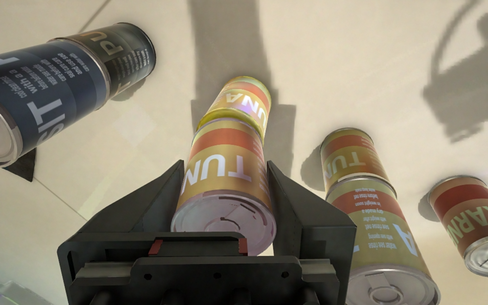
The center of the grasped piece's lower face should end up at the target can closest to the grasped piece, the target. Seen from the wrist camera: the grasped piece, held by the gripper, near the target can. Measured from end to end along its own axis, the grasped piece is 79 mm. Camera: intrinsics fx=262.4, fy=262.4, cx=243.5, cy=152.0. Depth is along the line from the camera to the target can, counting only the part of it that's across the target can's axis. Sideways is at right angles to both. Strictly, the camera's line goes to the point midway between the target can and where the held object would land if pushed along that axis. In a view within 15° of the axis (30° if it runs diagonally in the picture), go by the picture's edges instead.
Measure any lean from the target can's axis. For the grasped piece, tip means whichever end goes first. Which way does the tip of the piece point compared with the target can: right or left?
Left
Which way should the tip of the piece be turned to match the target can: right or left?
Right
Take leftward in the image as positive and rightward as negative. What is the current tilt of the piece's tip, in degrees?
11°
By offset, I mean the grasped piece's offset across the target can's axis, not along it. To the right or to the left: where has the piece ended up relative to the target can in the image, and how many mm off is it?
To the right, 1.2 mm
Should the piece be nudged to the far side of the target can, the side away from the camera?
No
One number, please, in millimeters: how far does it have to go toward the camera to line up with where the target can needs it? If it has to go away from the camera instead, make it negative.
+3.0 mm
